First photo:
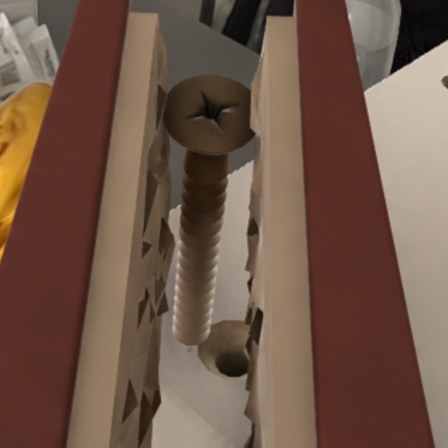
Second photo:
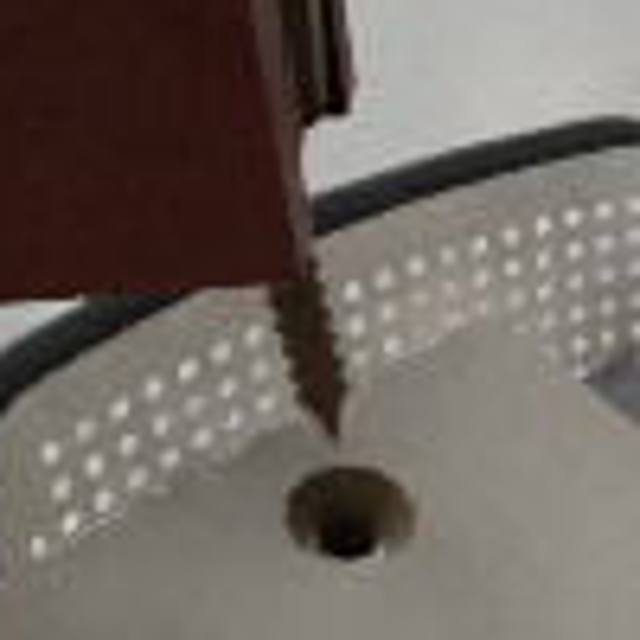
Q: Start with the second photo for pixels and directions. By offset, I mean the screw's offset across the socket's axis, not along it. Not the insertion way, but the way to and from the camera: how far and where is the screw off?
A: 4.8 mm too far from the camera
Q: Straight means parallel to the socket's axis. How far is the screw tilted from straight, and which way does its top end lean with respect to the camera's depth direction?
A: 2 degrees, top end away from the camera
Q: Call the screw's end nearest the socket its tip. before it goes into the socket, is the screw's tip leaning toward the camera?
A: yes
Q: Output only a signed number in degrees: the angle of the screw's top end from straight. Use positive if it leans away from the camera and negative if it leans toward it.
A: 2
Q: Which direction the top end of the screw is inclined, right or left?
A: It is inclined to the left.
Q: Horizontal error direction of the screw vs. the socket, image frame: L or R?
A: L
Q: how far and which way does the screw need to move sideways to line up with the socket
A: 1.1 mm right
